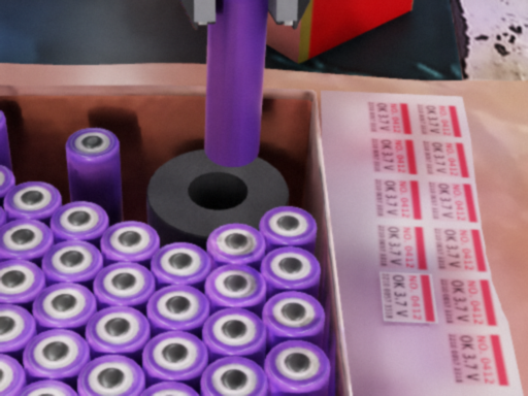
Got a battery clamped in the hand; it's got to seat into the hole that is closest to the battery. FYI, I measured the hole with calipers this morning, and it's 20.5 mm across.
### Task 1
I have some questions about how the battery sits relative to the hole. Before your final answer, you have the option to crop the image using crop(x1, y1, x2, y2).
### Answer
crop(80, 0, 370, 290)
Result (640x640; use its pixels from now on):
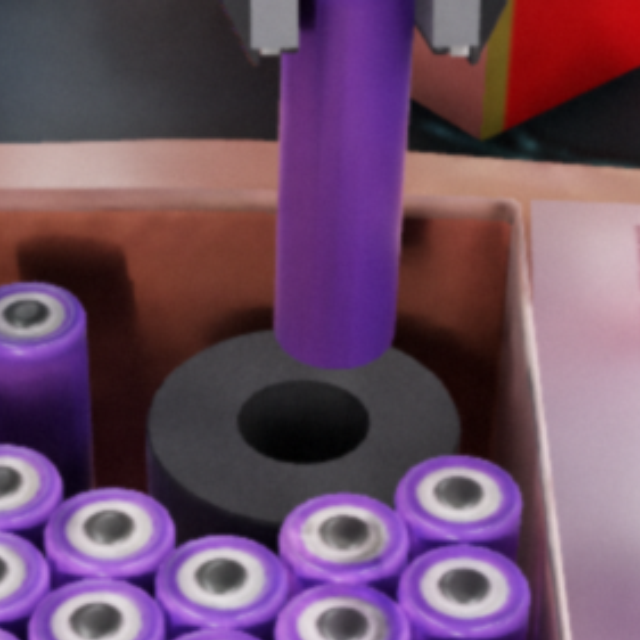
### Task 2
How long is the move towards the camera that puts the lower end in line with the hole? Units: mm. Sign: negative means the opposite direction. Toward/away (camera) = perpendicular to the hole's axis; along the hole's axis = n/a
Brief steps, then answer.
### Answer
Lower end at (334, 336), hole at (303, 421)
Gap along the axis ≈ 18.2 mm
Pushed straight in, it lands at (331, 429)
Its miss has a component of 7.8 px towards the camera
Scale that way ≈ 4.09 px/mm
Offset = 7.8 / 4.09 = 1.9 mm
=> -1.9
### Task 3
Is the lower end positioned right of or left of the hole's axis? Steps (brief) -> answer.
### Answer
Lower end at (334, 336), hole at (303, 421)
Gap along the axis ≈ 18.2 mm
Pushed straight in, it lands at (331, 429)
Its miss has a component of 28.0 px right
Scale that way ≈ 6.45 px/mm
Offset = 28.0 / 6.45 = 4.3 mm
=> right
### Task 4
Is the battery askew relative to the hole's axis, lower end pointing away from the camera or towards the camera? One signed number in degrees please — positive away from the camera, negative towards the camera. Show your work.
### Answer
Lower end at (334, 336)
50 mm back along its center line: (347, 44)
If it were straight, that would be at (341, 46)
The difference has a component of 1.9 px away from the camera
At about 3.75 px/mm, that's 1.9 / 3.75 = 0.5 mm
Its rear end leans asin(0.5 / 50) = 1° that way, so its lower end points towards the camera
=> -1
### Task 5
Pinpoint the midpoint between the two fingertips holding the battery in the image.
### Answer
(353, 15)
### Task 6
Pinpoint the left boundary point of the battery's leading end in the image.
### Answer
(273, 334)
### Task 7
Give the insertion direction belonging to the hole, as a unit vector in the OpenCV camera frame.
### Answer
[-0.04, 0.77, 0.64]
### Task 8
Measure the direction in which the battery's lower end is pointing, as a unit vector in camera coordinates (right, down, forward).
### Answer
[-0.06, 0.78, 0.63]
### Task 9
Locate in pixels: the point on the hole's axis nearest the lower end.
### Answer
(305, 328)
